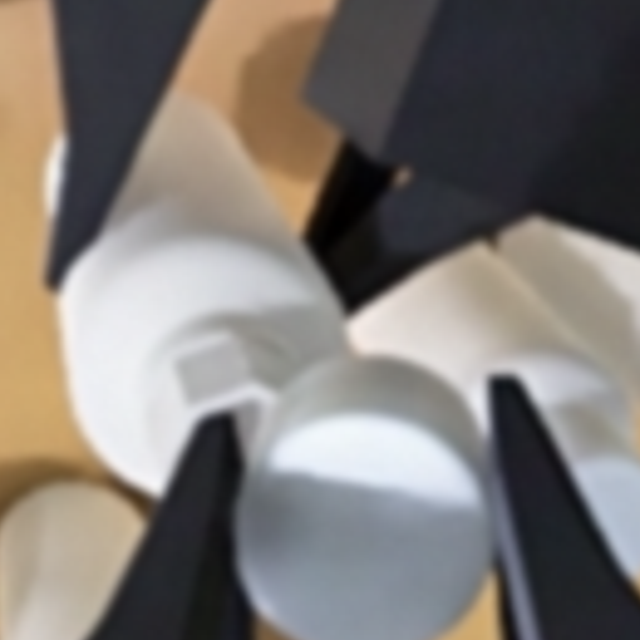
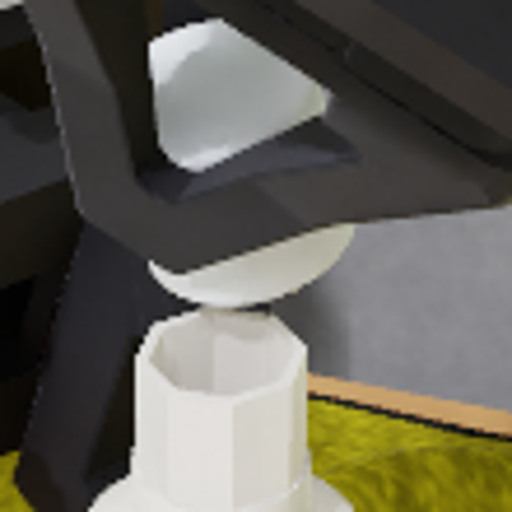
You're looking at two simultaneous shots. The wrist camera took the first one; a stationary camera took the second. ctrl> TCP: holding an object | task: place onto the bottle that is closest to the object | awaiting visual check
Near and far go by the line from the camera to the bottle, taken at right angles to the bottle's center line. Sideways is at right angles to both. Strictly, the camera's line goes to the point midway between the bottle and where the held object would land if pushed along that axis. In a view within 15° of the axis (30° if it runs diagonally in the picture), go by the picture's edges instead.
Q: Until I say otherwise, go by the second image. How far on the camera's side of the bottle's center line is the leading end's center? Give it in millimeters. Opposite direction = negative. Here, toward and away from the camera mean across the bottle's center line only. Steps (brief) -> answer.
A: The second image: leading end at (252, 232), bottle at (221, 353)
The first image: leading end at (370, 467), bottle at (248, 468)
Let g be the gap along the axis, d the offset away from the second image's camera, and s the offset to the right in the second image
s ≈ 3.5 mm
In the second image it looks 14.1 mm out along the axis: 0.82 g + 0.57 d = 14.1
In the first image it looks 12.1 mm across the axis (right is positive): 0.97 d + 0.26 s = 12.1
Solving: g = 9.2 mm, d = 11.5 mm
Answer: -11.5

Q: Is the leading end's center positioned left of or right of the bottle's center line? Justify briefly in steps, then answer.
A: Leading end at (252, 232), bottle at (221, 353)
Gap along the axis ≈ 9.2 mm
Pushed straight on, it lands at (251, 298)
Its miss has a component of 30.3 px right
Scale that way ≈ 8.56 px/mm
Offset = 30.3 / 8.56 = 3.5 mm
Answer: right

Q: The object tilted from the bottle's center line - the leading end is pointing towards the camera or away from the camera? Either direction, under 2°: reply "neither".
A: away

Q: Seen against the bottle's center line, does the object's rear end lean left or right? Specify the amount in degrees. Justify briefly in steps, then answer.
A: Leading end at (252, 232)
20 mm back along its center line: (212, 104)
If it were straight, that would be at (252, 85)
The difference has a component of 40.6 px left
At about 8.79 px/mm, that's 40.6 / 8.79 = 4.6 mm
Its rear end leans asin(4.6 / 20) = 13° that way, so its leading end points right
Answer: 13° left
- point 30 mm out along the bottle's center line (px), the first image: (299, 600)
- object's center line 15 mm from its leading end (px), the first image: (366, 515)
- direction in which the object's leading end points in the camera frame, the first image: [0.00, -0.37, 0.93]
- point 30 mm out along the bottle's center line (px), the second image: (221, 132)
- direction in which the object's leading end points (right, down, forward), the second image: [0.23, 0.70, 0.68]
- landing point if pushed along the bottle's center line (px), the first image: (352, 433)
